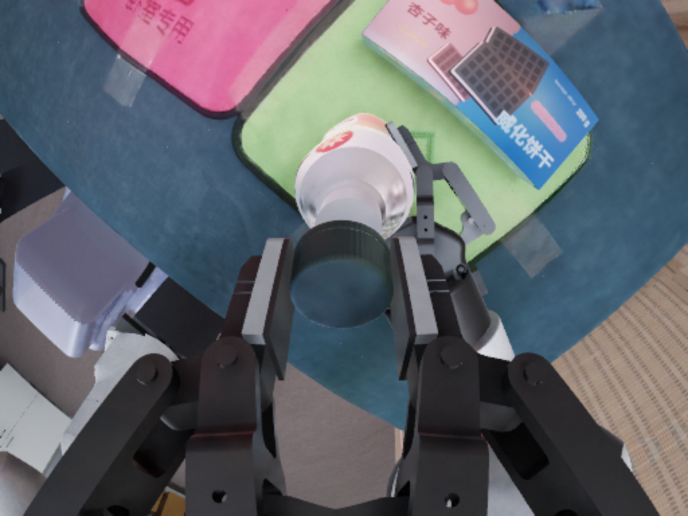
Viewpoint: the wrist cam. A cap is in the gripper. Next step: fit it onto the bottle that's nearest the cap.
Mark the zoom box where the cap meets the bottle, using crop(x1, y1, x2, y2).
crop(230, 140, 420, 330)
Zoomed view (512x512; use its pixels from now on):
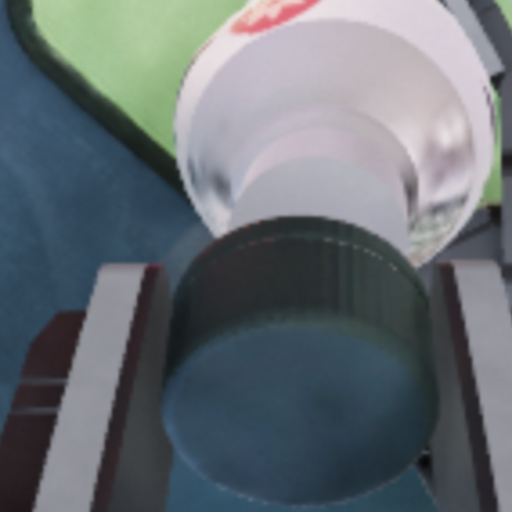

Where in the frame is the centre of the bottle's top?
[317, 244]

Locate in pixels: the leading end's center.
[301, 321]

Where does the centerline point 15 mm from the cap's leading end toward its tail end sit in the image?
[299, 408]

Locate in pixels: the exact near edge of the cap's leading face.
[319, 213]

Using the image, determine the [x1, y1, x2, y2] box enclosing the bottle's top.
[227, 157, 408, 324]

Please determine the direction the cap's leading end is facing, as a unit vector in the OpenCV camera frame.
[0.01, -0.64, 0.77]

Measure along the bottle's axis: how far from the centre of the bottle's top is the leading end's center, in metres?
0.0245 m

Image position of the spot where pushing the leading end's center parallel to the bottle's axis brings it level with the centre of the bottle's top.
[314, 240]

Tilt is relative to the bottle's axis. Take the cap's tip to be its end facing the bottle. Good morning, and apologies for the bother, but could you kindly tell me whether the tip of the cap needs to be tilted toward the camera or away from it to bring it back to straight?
Away

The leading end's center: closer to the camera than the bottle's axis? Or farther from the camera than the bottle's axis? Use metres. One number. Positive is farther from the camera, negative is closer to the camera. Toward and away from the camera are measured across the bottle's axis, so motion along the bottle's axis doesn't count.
-0.0006
